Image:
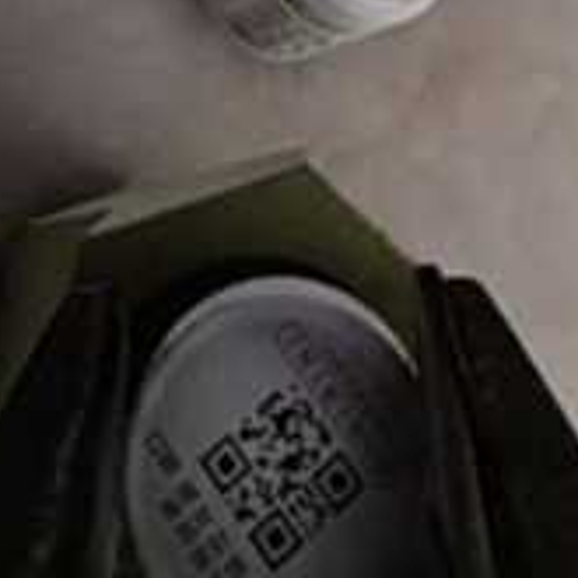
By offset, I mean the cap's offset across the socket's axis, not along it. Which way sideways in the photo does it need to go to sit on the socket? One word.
left

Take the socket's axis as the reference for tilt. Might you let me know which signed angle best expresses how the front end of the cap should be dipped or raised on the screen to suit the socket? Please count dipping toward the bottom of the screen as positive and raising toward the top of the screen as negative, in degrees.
-5°

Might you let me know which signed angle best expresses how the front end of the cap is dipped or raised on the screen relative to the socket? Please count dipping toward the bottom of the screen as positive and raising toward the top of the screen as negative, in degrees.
+5°
